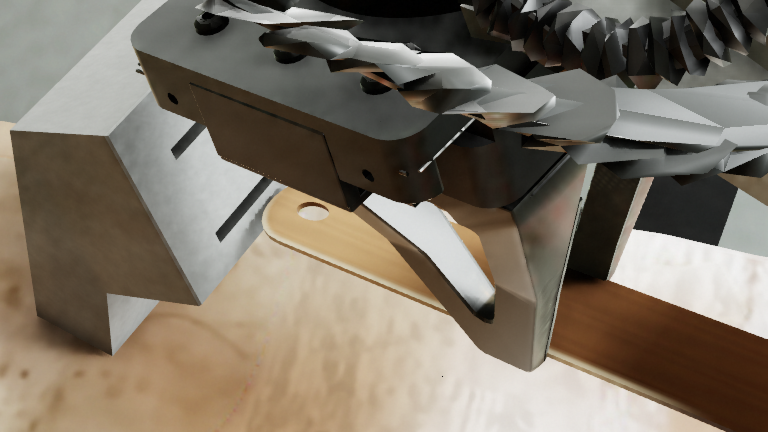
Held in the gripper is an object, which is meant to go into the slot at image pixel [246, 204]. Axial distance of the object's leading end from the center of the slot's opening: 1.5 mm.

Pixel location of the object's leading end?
(275,198)

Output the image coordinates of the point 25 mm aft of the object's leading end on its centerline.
(350,227)

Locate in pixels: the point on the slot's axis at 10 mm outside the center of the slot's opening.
(278,207)

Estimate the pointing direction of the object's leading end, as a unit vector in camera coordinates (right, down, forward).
[-0.72, -0.28, 0.63]

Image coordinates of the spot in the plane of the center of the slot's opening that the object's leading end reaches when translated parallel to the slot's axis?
(270,197)

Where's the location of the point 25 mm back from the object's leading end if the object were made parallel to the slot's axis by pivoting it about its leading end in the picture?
(357,205)

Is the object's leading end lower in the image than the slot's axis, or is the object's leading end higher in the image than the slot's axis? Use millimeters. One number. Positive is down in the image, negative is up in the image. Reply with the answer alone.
-2.1

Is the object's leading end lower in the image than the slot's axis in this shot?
no

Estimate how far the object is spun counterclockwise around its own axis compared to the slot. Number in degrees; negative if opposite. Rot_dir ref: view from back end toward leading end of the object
+1

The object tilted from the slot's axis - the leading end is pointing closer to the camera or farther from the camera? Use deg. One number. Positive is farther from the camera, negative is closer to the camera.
+3

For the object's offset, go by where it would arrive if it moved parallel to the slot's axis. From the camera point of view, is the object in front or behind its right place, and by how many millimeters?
Behind, 8.6 mm

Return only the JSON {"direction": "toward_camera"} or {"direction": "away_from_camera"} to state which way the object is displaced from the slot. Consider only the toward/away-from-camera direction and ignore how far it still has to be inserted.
{"direction": "away_from_camera"}

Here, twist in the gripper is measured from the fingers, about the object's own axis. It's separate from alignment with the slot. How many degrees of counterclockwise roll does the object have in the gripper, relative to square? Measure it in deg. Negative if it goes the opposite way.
0
